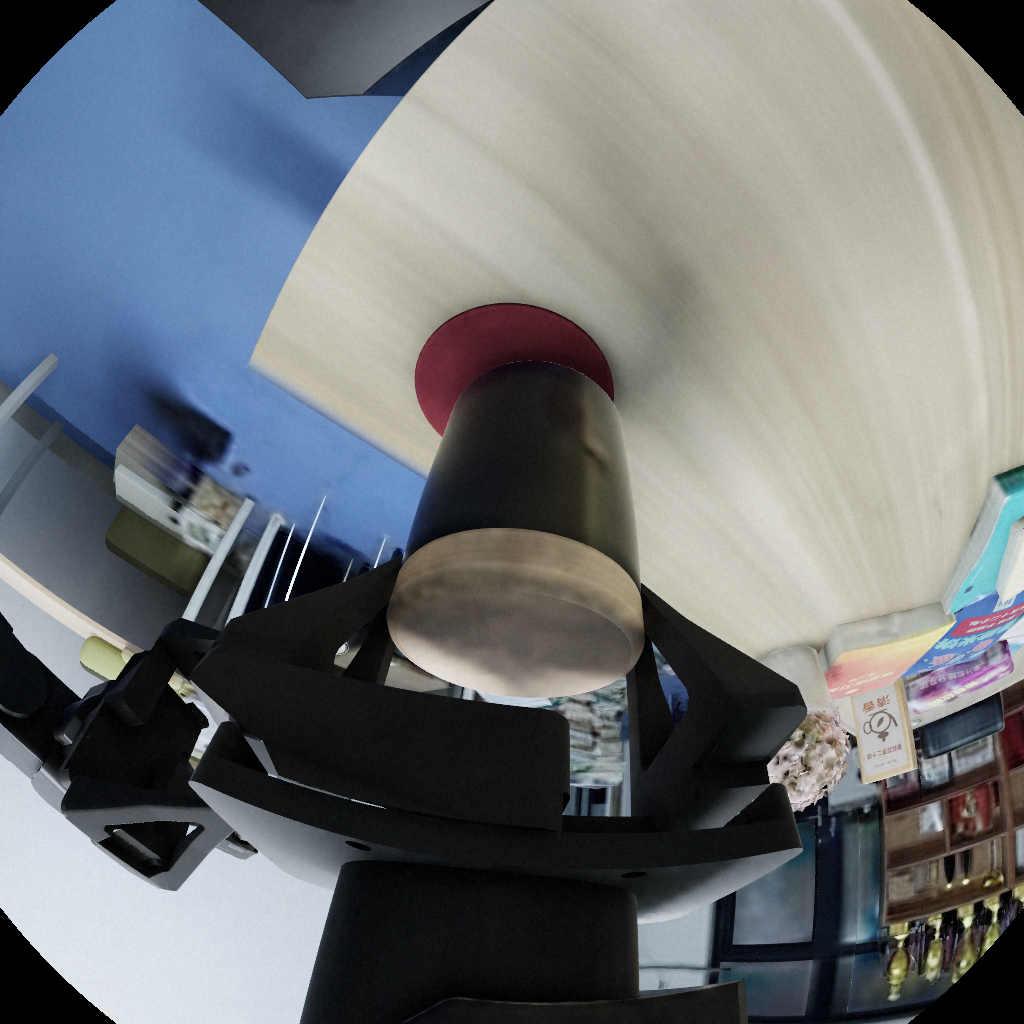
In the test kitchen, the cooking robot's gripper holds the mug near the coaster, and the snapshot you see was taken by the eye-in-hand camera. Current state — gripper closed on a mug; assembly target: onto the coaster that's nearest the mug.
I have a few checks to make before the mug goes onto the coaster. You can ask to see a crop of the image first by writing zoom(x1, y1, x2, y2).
zoom(280, 150, 840, 710)
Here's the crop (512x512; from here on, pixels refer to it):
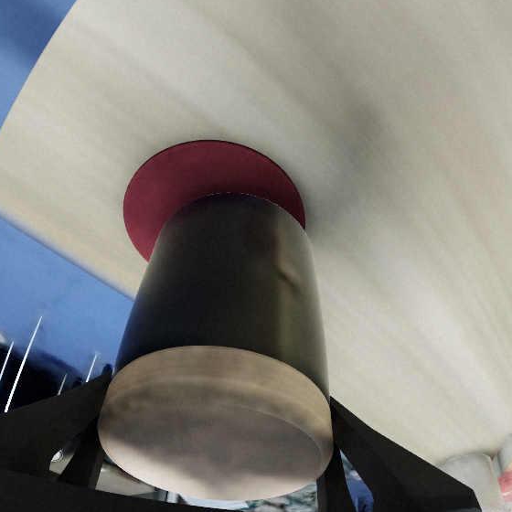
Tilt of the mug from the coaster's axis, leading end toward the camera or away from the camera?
away
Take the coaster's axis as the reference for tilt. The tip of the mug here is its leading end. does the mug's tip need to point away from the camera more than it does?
no
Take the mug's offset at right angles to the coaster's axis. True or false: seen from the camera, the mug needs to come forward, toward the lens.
True
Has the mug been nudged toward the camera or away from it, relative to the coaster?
Away from it
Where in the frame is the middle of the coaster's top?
(213,225)
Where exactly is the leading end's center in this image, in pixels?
(234,264)
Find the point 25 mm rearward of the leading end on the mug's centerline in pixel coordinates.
(230,297)
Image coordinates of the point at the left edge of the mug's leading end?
(153,253)
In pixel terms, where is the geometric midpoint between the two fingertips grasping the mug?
(219,397)
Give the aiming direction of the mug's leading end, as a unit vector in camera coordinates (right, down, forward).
[0.10, -0.72, 0.69]
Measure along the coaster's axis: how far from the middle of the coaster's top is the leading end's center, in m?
0.016 m
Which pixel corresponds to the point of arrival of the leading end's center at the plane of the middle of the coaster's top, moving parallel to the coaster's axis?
(236,244)
